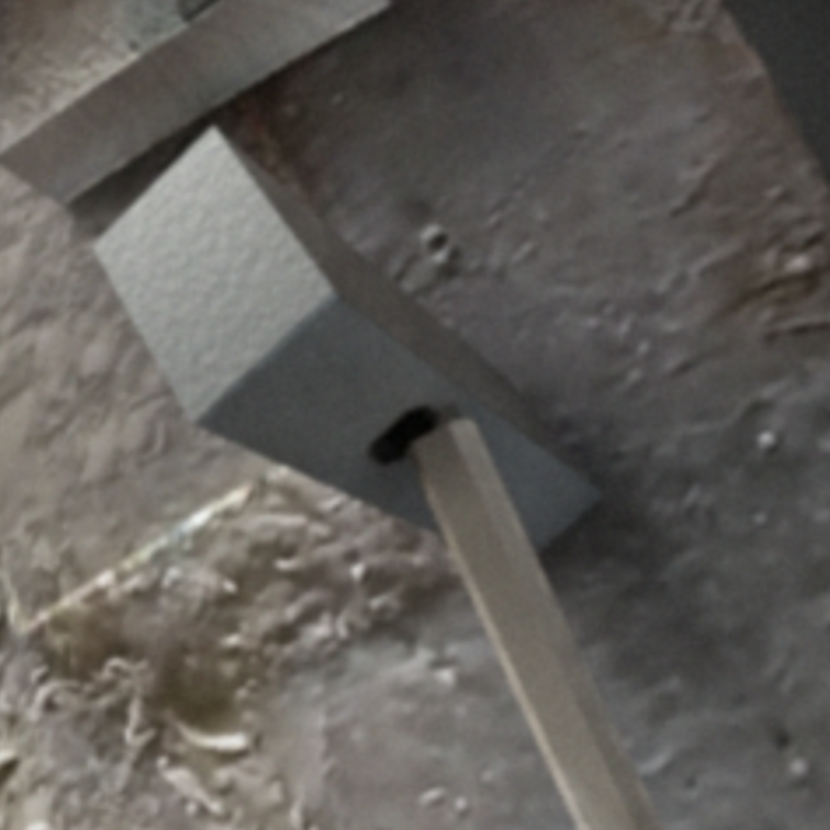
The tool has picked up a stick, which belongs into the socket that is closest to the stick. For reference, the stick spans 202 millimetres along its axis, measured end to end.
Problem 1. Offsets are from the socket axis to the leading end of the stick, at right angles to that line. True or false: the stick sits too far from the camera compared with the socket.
True
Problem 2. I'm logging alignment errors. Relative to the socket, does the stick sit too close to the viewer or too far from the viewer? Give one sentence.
It sits too far from the viewer.
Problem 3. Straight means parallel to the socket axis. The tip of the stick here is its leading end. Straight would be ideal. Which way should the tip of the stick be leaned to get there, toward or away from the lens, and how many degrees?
Away from the lens, 13°
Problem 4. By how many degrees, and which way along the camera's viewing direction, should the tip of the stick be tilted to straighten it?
13° away from the camera
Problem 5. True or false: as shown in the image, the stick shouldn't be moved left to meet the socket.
False
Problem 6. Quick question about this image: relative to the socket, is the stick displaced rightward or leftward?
It's displaced rightward.
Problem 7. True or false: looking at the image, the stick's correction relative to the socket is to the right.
False
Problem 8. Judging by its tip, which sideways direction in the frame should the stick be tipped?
Left
